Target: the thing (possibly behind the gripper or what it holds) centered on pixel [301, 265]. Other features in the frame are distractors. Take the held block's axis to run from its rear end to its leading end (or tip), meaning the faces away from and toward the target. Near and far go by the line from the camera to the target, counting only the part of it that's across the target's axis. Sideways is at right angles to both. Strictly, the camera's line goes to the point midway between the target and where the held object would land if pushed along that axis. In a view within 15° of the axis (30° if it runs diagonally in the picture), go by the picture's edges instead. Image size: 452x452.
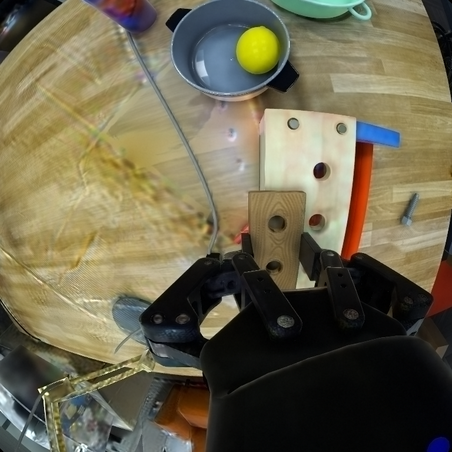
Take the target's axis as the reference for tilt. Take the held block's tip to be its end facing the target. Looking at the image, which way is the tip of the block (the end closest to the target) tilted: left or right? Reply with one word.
left
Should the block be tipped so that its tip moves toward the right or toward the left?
Its tip should move toward the right.
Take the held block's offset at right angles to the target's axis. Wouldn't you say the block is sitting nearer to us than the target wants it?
Yes
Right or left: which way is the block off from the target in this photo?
It's off to the left.
